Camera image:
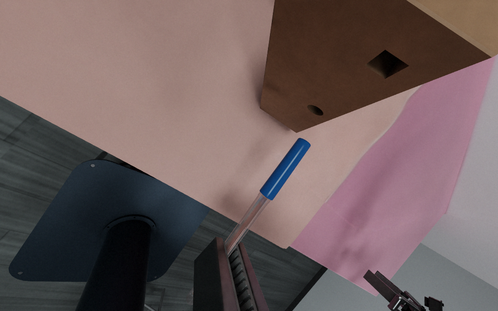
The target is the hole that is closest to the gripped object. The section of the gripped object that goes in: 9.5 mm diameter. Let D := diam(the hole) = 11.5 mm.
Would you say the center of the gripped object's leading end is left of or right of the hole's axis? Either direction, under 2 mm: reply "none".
Right
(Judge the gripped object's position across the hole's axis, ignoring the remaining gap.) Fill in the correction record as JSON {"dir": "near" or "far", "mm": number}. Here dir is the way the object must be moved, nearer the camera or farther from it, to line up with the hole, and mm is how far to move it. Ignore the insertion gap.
{"dir": "far", "mm": 7.7}
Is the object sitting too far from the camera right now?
No
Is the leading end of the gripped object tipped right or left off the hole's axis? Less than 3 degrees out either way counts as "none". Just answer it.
none
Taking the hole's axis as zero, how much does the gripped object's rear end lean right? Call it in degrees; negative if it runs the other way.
-1
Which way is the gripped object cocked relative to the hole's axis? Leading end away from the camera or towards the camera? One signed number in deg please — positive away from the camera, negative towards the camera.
1
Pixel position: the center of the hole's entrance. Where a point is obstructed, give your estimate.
(315, 110)
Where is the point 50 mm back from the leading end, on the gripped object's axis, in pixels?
(257, 207)
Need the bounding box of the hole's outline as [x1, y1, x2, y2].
[307, 104, 323, 115]
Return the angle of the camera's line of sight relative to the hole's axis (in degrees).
68 degrees
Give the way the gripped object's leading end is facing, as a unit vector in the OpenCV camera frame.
[0.58, -0.82, -0.04]
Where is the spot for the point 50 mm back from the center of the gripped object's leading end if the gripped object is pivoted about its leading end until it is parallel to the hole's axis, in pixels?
(258, 207)
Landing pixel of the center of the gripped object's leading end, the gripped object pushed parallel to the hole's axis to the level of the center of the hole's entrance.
(326, 110)
